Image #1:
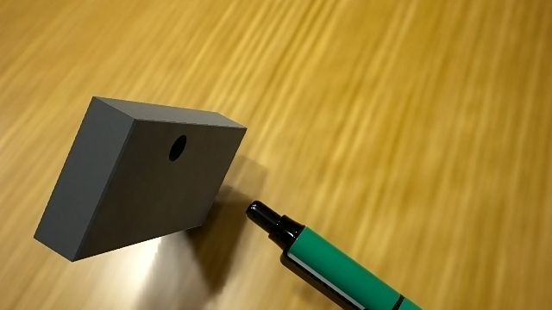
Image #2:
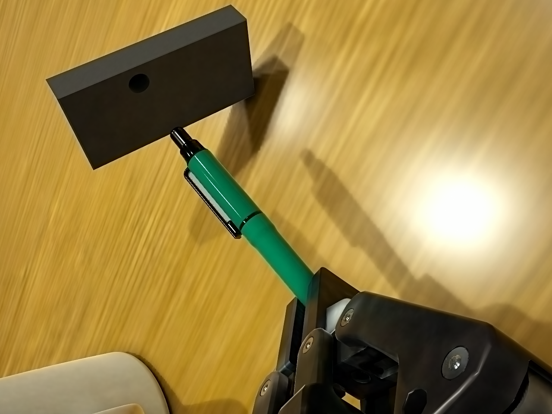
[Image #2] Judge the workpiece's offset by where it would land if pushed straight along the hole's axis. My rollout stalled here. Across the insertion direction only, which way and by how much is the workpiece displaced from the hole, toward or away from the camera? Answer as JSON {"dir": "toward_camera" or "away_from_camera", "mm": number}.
{"dir": "away_from_camera", "mm": 6.1}
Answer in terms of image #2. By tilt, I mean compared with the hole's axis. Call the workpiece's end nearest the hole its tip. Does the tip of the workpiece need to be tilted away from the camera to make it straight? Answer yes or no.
yes
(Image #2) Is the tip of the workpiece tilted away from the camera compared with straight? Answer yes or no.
no
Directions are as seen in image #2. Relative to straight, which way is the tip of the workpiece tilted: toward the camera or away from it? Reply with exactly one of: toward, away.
toward
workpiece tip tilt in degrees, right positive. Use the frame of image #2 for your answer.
-3
